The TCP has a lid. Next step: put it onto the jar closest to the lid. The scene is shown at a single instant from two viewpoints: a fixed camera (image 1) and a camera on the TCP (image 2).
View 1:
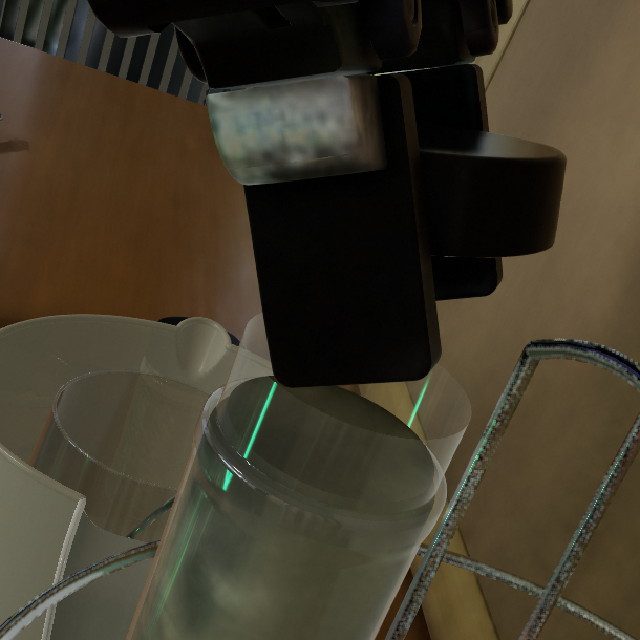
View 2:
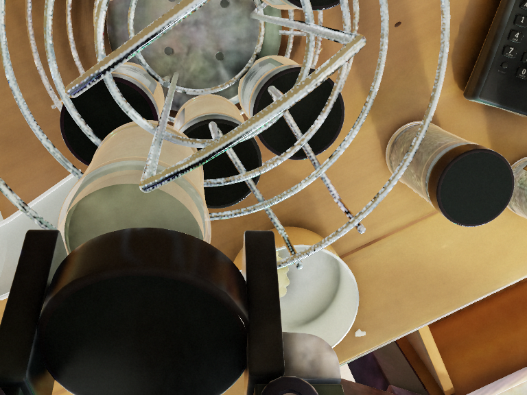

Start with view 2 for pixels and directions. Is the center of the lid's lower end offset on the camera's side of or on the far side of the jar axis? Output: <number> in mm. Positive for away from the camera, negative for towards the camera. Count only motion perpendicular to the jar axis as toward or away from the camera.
0

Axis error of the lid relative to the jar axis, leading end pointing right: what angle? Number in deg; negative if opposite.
0

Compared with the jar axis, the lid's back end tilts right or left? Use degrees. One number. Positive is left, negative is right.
0

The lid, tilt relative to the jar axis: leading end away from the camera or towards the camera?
towards

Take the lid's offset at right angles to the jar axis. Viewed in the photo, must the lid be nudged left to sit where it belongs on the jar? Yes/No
Yes
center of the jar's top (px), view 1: [333, 434]
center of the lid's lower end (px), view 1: [403, 223]
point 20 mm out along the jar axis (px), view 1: [375, 332]
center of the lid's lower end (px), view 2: [151, 306]
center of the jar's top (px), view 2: [134, 237]
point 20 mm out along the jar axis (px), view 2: [128, 265]
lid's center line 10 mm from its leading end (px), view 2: [147, 339]
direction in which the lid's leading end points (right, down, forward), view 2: [-0.06, -0.55, 0.83]
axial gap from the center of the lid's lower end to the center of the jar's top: 40 mm
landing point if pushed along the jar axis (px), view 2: [158, 241]
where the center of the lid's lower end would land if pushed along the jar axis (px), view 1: [314, 446]

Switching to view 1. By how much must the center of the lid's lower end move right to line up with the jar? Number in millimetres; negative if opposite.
2

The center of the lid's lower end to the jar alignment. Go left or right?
right
